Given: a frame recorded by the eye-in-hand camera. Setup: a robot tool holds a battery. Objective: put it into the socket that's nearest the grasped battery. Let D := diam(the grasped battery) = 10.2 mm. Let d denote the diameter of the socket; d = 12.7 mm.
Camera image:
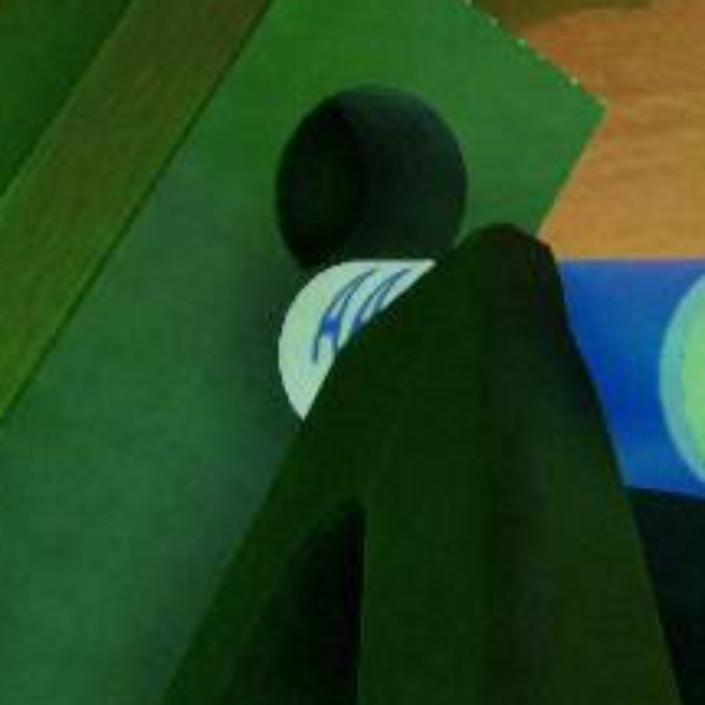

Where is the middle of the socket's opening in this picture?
(372, 191)

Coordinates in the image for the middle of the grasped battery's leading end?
(355, 351)

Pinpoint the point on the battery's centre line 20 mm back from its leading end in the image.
(517, 362)

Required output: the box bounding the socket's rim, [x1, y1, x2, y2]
[274, 85, 467, 298]

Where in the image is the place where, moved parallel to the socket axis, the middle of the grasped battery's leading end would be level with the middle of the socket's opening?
(337, 346)

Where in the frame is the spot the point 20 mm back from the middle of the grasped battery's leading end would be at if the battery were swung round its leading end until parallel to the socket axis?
(501, 394)

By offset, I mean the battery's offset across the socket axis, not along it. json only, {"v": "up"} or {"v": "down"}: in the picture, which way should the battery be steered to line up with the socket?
{"v": "up"}

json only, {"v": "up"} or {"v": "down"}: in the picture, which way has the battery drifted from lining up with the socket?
{"v": "down"}

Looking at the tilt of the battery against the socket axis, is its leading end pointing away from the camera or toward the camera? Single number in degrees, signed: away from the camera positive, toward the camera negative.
-2

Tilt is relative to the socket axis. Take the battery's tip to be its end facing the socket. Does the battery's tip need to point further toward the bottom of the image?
No

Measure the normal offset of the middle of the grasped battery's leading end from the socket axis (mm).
9.3
